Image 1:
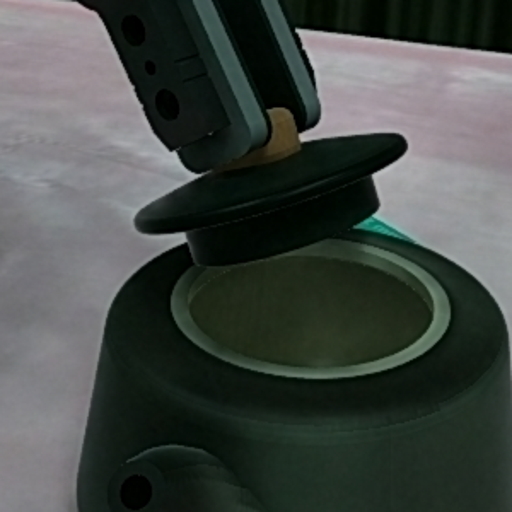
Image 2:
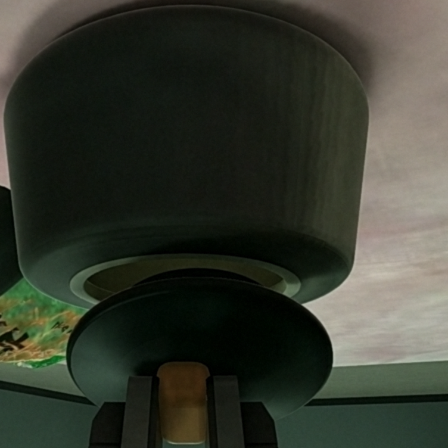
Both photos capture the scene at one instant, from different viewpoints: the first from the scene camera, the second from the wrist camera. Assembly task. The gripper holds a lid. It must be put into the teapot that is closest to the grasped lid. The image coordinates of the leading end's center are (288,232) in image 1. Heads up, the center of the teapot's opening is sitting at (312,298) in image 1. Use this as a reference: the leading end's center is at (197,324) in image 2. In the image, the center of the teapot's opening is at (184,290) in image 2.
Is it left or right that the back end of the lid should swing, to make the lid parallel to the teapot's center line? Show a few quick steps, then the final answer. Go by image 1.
Leading end at (288,232)
10 mm back along its center line: (274,188)
If it were straight, that would be at (290,190)
The difference has a component of 15.7 px left
At about 4.67 px/mm, that's 15.7 / 4.67 = 3.4 mm
Its back end leans asin(3.4 / 10) = 20° that way, so its leading end points right
=> Right
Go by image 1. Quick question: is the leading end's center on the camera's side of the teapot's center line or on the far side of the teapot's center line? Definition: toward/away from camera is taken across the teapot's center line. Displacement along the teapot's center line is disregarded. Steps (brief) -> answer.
Image 1: leading end at (288,232), teapot at (312,298)
Image 2: leading end at (197,324), teapot at (184,290)
Let g be the gap along the axis, d the offset away from image 1's camera, and s the offset to the right in image 1
s ≈ -6.1 mm
In image 1 it looks 14.0 mm out along the axis: 0.87 g + 0.5 d + 0.01 s = 14.0
In image 2 it looks 3.2 mm across the axis (right is positive): 0.8 d + 0.6 s = 3.2
Solving: g = 11.2 mm, d = 8.6 mm
=> Far side
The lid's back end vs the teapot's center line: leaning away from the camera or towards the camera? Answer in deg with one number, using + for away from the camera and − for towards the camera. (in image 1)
15
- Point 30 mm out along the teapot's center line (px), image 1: (320,169)
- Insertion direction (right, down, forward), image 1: [-0.09, 0.93, 0.37]
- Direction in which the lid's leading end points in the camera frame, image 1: [0.27, 0.95, 0.15]
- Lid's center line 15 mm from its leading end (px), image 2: (197,377)
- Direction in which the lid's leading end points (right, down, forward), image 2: [0.04, -0.75, 0.66]
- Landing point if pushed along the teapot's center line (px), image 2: (197,279)
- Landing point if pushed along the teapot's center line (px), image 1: (285,278)
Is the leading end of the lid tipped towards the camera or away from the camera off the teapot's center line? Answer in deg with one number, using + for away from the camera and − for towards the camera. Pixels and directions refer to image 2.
24
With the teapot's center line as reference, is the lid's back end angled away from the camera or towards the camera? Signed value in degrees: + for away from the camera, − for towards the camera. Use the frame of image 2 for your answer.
-24
